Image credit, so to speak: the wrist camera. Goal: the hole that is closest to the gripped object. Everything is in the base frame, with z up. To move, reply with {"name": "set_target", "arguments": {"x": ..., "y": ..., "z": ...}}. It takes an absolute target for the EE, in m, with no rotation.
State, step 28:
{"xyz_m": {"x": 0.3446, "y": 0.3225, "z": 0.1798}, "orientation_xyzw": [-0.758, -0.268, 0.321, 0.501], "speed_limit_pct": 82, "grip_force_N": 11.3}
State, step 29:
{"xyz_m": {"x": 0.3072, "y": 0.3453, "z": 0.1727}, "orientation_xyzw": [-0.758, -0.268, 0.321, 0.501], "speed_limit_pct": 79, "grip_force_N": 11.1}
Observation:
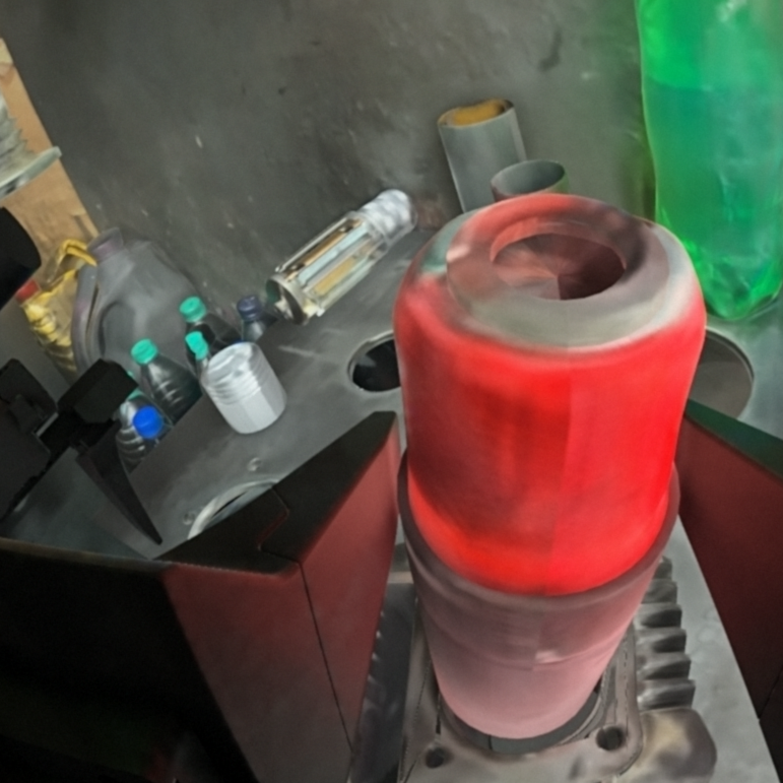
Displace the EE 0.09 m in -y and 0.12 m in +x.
{"name": "set_target", "arguments": {"x": 0.4272, "y": 0.2553, "z": 0.1727}}

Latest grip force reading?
11.1 N

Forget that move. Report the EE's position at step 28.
{"x": 0.3446, "y": 0.3225, "z": 0.1798}

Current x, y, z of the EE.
{"x": 0.3072, "y": 0.3453, "z": 0.1727}
